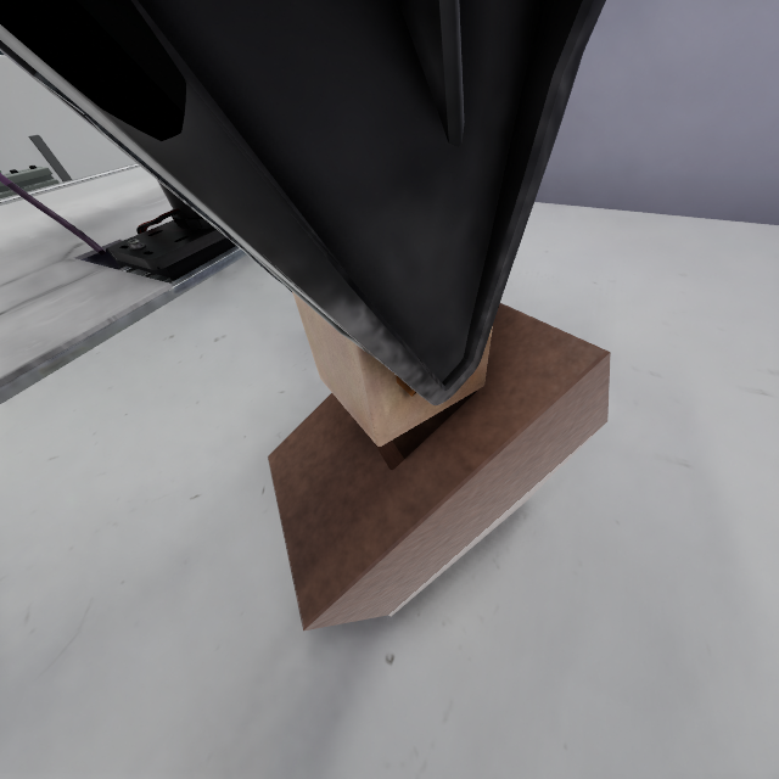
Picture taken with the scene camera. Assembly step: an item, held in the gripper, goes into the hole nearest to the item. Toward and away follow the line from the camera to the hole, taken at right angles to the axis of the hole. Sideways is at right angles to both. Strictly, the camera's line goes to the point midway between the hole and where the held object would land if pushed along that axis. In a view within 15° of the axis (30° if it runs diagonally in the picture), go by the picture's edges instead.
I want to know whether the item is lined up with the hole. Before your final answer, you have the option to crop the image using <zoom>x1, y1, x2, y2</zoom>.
<zoom>280, 250, 580, 550</zoom>
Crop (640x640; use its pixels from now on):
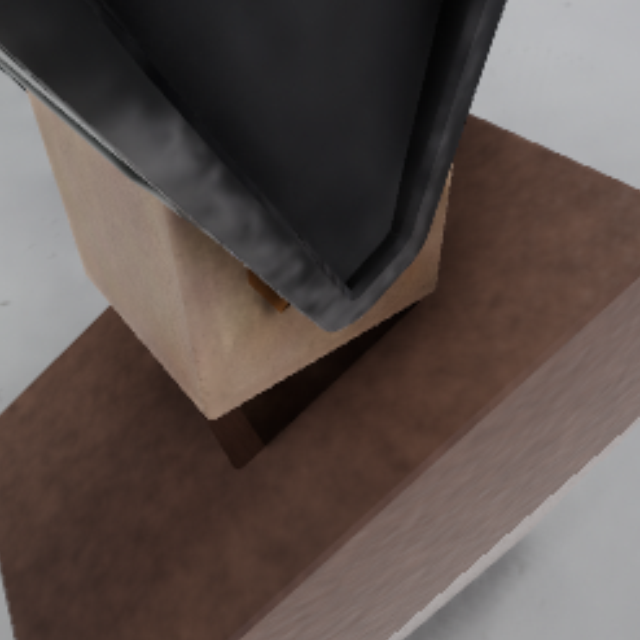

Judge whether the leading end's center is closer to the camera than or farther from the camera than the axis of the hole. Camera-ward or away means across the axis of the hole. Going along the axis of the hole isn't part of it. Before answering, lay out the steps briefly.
Leading end at (249, 283), hole at (267, 303)
Gap along the axis ≈ 8.8 mm
Pushed straight in, it lands at (284, 316)
Its miss has a component of 21.8 px closer to the camera
Scale that way ≈ 5.73 px/mm
Offset = 21.8 / 5.73 = 3.8 mm
Final answer: Closer

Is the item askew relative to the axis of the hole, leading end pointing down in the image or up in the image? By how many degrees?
Down, 31°

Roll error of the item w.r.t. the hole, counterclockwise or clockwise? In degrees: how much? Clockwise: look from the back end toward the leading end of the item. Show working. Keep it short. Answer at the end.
Across its leading end, its midline runs from (137, 339) to (345, 236)
Matched to the hole, that would run from (131, 330) to (354, 242)
So it's rolled about 7° counterclockwise
Final answer: Counterclockwise, 7°

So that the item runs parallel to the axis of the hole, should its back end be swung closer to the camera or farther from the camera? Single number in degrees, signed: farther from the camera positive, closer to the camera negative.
0

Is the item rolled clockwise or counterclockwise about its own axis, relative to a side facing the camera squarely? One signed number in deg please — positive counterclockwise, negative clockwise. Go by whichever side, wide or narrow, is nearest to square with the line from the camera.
31
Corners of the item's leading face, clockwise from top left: (84, 276), (274, 194), (438, 292), (210, 426)
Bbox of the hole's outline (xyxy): [142, 171, 438, 473]
